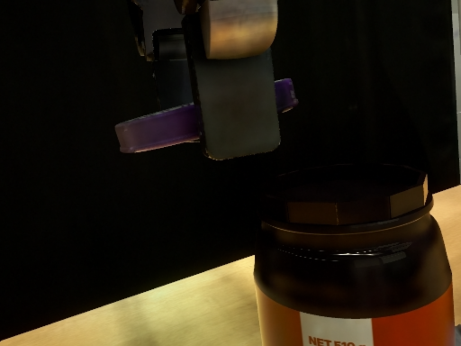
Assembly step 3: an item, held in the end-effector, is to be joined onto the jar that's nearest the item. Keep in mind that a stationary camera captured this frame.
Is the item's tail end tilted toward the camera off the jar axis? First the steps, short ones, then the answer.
Bottom at x=209, y=126
10 mm back along its center line: x=202, y=100
If it were straight, that would be at x=205, y=99
The difference has a component of 0.2 px toward the camera
At about 0.46 px/mm, that's 0.2 / 0.46 = 0.4 mm
Its tail end leans asin(0.4 / 10) = 2° that way, so its bottom points away from the camera
So: Yes

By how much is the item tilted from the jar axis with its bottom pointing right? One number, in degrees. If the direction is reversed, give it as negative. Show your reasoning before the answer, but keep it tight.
Bottom at x=209, y=126
10 mm back along its center line: x=202, y=100
If it were straight, that would be at x=205, y=99
The difference has a component of 3.0 px left
At about 2.68 px/mm, that's 3.0 / 2.68 = 1.1 mm
Its tail end leans asin(1.1 / 10) = 6° that way, so its bottom points right
So: 6
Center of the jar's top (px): x=336, y=179
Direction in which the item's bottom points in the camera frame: [0.26, 0.94, 0.21]
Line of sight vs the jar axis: 77°
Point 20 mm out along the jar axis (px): x=331, y=125
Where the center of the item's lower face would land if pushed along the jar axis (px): x=220, y=193
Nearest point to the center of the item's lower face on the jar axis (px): x=330, y=109
